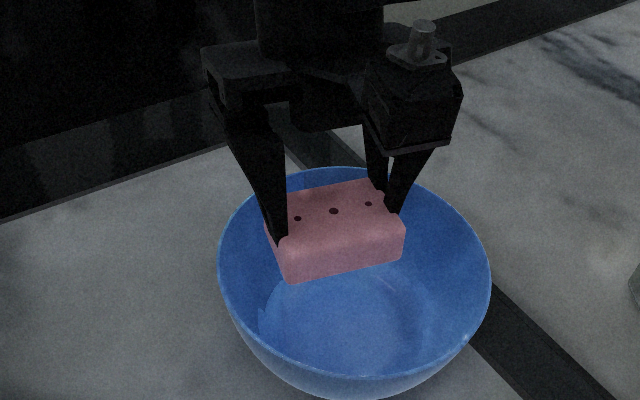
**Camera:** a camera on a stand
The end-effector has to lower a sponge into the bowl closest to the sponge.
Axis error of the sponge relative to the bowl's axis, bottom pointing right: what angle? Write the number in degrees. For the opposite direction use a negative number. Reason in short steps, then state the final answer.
Bottom at (331, 245)
20 mm back along its center line: (333, 217)
If it were straight, that would be at (334, 218)
The difference has a component of 1.7 px left
At about 1.97 px/mm, that's 1.7 / 1.97 = 0.9 mm
Its rear end leans asin(0.9 / 20) = 3° that way, so its bottom points right
=> 3
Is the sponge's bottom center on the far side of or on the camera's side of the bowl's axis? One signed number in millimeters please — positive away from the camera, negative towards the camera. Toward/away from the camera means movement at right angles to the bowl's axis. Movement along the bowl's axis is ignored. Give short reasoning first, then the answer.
Bottom at (331, 245), bowl at (354, 256)
Gap along the axis ≈ 9.7 mm
Pushed straight in, it lands at (329, 257)
Its miss has a component of 4.0 px towards the camera
Scale that way ≈ 1.4 px/mm
Offset = 4.0 / 1.4 = 2.9 mm
=> -2.9
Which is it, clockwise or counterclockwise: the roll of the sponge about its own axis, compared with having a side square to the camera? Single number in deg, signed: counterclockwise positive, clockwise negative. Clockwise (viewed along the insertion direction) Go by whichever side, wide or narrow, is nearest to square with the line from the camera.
23
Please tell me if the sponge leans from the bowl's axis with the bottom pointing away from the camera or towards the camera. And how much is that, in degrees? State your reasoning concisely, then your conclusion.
If it were straight, the sponge would be seen about 42° from end-on
It's seen about 45° from end-on
Its rear end leans 45 - 42 = 3° away from the camera, so its bottom points towards the camera
=> 3 deg towards
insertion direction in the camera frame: [-0.07, 0.71, 0.70]
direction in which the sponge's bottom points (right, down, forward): [-0.04, 0.75, 0.66]
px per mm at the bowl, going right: 1.8
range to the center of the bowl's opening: 35.4 cm
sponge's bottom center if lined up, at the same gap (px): (356, 244)
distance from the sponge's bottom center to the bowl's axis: 13.4 mm
